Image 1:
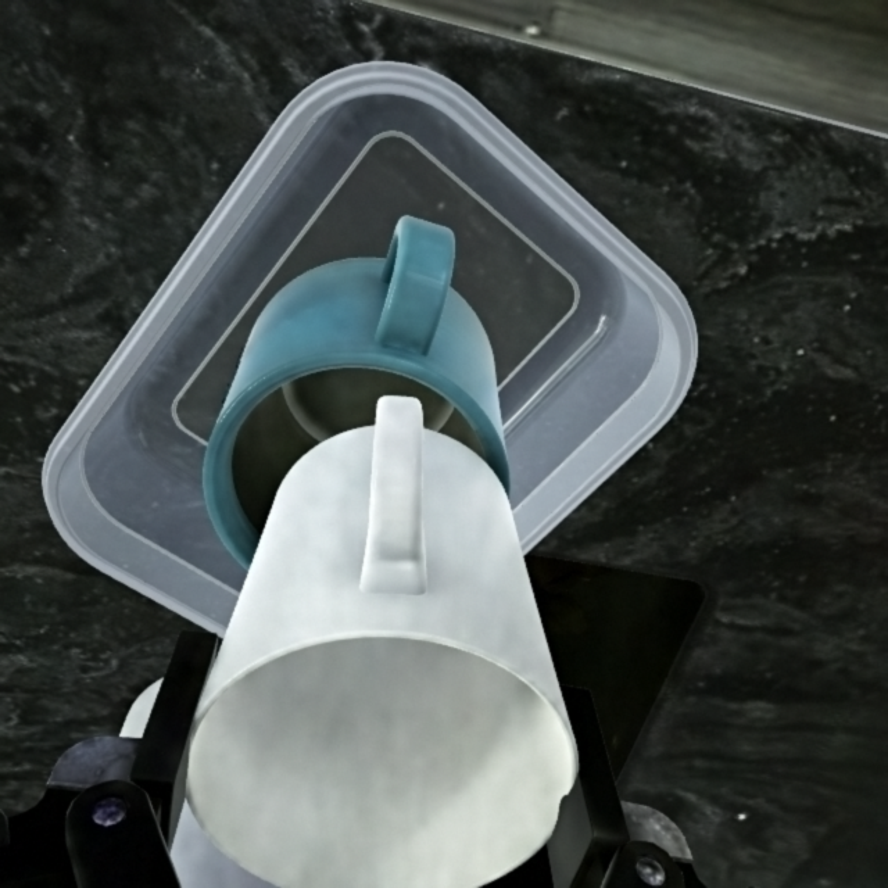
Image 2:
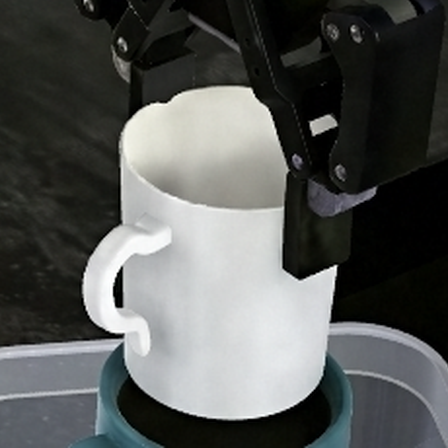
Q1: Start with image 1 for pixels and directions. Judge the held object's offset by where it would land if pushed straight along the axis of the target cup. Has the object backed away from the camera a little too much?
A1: Yes
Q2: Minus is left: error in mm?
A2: 10 mm
